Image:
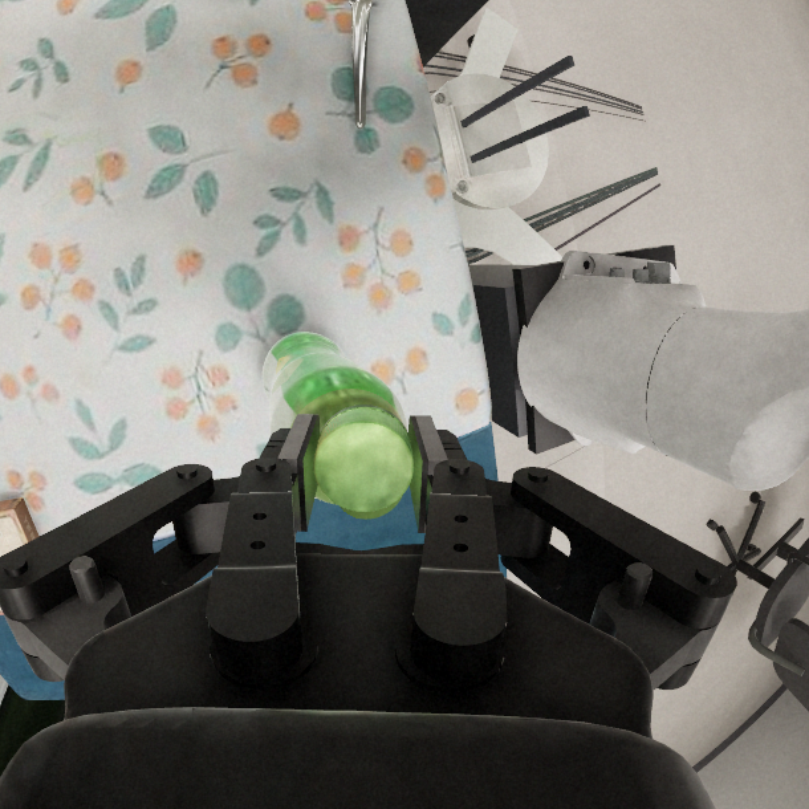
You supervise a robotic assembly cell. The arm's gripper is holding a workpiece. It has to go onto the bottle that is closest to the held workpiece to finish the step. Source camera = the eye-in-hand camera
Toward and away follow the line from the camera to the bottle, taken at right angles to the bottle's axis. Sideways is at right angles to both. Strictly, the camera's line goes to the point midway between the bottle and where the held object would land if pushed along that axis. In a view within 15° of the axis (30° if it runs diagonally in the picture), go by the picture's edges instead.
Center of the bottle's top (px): (370, 487)
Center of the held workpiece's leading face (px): (364, 448)
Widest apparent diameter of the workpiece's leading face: 93 px
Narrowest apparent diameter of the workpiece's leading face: 85 px
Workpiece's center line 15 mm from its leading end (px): (363, 467)
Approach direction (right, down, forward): [-0.24, -0.15, 0.96]
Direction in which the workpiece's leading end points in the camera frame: [0.01, -0.15, 0.99]
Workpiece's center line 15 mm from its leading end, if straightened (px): (376, 466)
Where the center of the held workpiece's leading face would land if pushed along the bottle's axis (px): (361, 444)
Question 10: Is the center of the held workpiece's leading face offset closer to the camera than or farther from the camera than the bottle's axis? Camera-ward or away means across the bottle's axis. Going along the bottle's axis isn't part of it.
Closer
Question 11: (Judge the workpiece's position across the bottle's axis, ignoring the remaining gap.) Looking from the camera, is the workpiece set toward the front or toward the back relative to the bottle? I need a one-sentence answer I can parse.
It is set toward the front.
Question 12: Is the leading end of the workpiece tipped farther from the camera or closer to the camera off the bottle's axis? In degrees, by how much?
Farther, 7 degrees
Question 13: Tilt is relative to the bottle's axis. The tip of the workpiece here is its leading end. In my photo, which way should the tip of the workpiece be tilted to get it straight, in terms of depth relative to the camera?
Toward the camera
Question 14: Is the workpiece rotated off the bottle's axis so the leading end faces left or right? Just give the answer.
Right
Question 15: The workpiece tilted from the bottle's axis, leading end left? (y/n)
No
